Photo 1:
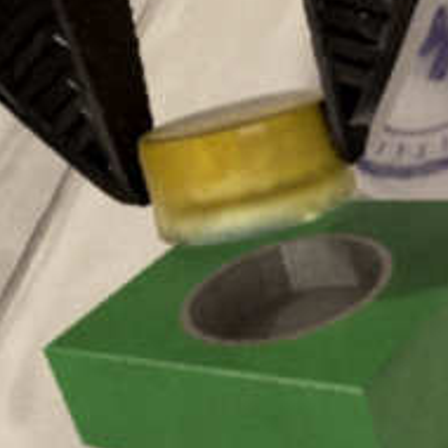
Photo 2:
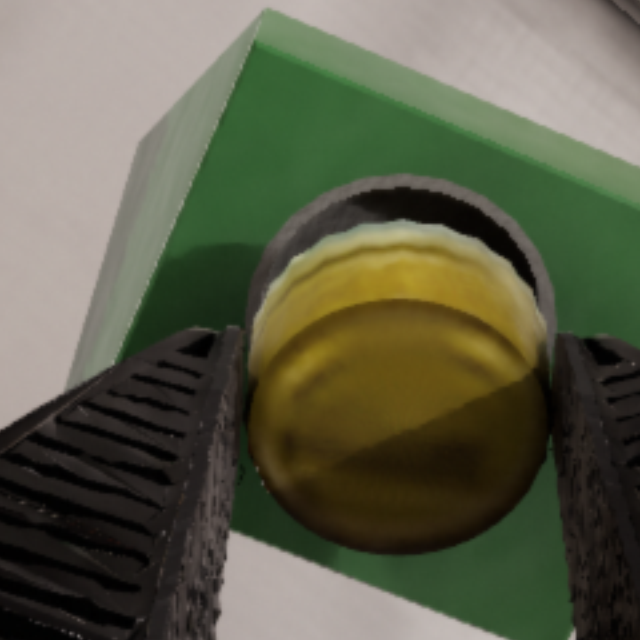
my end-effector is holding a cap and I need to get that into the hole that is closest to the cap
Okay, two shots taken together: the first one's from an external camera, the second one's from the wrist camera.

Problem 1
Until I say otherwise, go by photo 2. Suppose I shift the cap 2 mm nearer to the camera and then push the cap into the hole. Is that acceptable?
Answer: Not yet. That move goes the wrong way. Swing the cap's back end 9° nearer to the camera, pivoting on its leading end. Move the cap 2 mm further from the camera. Then push it straight in.
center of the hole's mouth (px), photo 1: (284, 285)
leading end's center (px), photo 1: (259, 210)
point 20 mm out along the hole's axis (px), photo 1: (246, 158)
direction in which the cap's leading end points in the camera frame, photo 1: [0.24, 0.94, 0.24]
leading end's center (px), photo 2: (399, 353)
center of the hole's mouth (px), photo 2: (401, 323)
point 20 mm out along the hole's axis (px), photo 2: (400, 400)
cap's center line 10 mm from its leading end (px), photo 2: (398, 409)
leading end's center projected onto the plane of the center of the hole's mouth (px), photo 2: (399, 307)
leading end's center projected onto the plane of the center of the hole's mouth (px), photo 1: (283, 291)

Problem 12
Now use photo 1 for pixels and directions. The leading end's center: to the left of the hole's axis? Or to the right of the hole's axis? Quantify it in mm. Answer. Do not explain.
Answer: 0 mm

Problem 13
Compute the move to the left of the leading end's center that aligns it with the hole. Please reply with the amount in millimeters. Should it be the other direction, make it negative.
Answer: 0
